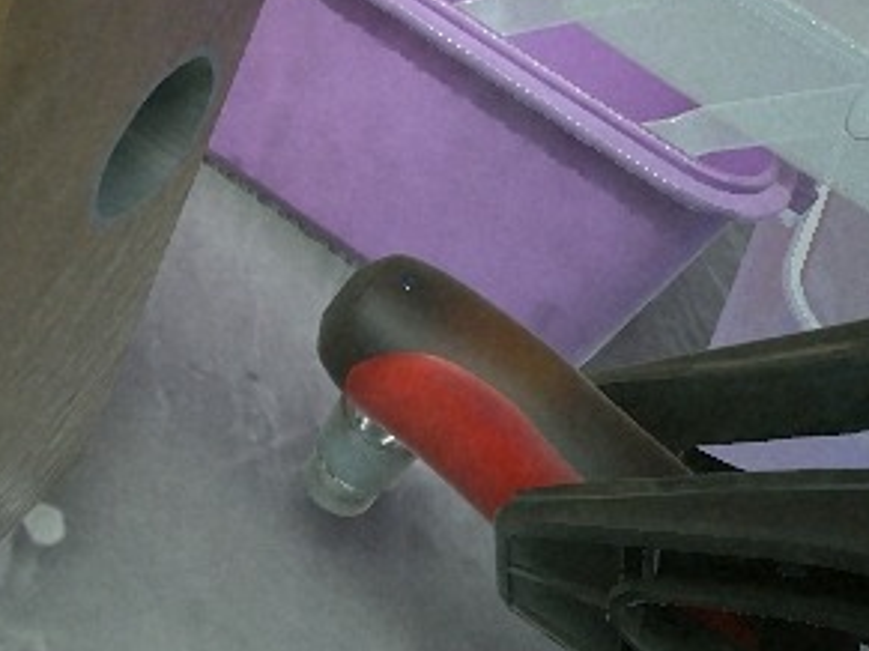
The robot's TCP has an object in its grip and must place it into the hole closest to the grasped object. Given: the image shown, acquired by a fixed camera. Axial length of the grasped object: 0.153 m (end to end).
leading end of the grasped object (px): (342, 288)
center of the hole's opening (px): (157, 139)
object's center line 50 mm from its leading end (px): (679, 570)
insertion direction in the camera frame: [-0.80, -0.57, 0.16]
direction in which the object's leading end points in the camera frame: [-0.76, -0.64, 0.11]
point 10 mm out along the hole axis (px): (223, 185)
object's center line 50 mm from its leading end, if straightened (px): (708, 544)

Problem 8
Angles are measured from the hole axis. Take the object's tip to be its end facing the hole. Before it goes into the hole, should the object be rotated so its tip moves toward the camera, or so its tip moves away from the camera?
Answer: It should be rotated so its tip moves away from the camera.

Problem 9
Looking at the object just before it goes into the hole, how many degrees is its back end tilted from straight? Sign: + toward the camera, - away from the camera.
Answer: -3°

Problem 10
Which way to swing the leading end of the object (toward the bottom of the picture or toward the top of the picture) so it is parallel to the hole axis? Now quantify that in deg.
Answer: down, 5°

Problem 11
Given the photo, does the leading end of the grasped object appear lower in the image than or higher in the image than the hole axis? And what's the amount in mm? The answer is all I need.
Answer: lower, 1.9 mm
